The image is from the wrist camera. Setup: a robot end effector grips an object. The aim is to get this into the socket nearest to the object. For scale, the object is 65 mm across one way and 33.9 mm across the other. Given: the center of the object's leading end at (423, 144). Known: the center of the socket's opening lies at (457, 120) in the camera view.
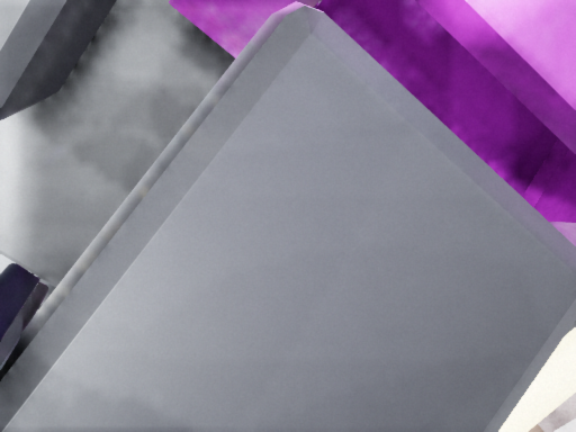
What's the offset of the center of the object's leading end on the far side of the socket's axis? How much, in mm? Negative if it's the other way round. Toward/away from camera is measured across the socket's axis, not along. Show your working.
Leading end at (423, 144), socket at (457, 120)
Gap along the axis ≈ 10.6 mm
Pushed straight in, it lands at (455, 94)
Its miss has a component of 21.2 px nearer to the camera
Scale that way ≈ 2.69 px/mm
Offset = 21.2 / 2.69 = 7.9 mm
=> -7.9
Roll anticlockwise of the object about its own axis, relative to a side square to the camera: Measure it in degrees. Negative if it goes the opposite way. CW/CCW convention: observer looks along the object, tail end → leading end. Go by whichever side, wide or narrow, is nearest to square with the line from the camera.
-22
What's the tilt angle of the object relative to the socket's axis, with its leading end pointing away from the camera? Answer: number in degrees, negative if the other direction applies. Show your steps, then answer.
If it were straight, the object would be seen about 68° from end-on
It's seen about 72° from end-on
Its tail end leans 72 - 68 = 4° further from the camera, so its leading end points nearer to the camera
=> -4
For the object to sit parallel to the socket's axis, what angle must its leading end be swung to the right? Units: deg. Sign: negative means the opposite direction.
-3
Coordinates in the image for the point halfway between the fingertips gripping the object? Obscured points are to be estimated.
(184, 407)
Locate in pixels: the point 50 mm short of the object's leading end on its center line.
(242, 388)
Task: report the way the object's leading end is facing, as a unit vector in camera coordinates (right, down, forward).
[0.60, -0.80, 0.07]
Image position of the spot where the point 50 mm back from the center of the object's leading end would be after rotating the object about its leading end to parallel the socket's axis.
(253, 402)
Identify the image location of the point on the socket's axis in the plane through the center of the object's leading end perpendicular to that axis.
(427, 166)
